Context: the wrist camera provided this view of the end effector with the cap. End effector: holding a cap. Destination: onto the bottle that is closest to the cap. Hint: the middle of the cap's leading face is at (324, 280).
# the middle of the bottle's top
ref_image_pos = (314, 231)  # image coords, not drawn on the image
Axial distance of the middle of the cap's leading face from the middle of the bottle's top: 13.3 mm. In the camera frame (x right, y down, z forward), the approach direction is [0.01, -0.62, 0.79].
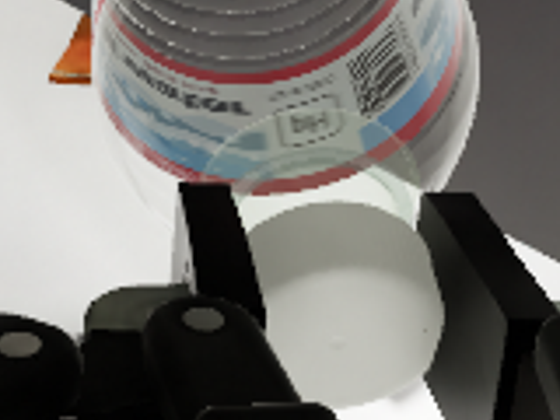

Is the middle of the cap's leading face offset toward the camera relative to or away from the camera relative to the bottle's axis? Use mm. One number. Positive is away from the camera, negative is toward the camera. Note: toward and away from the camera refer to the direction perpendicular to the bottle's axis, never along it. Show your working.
Leading end at (324, 280), bottle at (314, 231)
Gap along the axis ≈ 13.3 mm
Pushed straight on, it lands at (311, 213)
Its miss has a component of 18.2 px toward the camera
Scale that way ≈ 5.26 px/mm
Offset = 18.2 / 5.26 = 3.5 mm
Answer: -3.5

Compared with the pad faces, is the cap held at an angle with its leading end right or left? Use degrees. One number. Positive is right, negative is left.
0

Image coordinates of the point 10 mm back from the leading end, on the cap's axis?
(336, 336)

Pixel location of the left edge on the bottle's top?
(214, 250)

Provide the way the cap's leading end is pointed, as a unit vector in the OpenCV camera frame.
[0.01, -0.61, 0.79]

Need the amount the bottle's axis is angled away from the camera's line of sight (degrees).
43°
